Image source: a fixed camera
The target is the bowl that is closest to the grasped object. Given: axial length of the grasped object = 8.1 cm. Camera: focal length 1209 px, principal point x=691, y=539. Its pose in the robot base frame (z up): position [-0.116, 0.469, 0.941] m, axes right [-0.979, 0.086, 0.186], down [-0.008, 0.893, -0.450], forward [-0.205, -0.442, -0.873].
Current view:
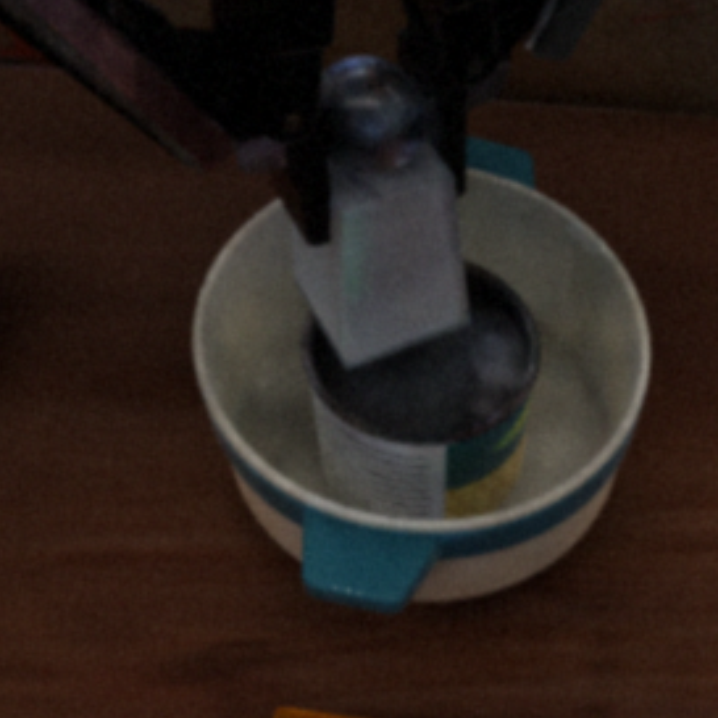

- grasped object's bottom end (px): x=383, y=303
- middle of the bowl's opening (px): x=430, y=330
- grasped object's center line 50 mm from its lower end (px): x=372, y=172
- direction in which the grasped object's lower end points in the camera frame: [-0.17, 0.45, 0.87]
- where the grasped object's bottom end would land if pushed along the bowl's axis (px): x=383, y=319
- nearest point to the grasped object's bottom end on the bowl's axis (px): x=430, y=315
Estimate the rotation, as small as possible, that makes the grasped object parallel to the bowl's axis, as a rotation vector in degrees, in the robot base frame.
[0, -1, 0]
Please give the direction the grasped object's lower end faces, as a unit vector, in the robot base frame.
[-0.01, 0.00, -1.00]
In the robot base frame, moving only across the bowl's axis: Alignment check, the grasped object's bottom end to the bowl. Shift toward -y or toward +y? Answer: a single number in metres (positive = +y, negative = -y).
0.003
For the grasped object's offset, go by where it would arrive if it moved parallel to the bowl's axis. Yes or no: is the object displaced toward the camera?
No
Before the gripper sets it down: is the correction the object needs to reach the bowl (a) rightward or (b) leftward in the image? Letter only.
a
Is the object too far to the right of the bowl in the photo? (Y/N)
N
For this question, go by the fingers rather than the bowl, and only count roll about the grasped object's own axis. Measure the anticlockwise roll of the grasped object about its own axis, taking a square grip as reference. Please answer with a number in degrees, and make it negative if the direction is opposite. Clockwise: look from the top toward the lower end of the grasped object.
0
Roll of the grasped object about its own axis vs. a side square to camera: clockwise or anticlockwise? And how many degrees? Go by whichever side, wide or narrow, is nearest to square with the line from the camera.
anticlockwise, 22 degrees
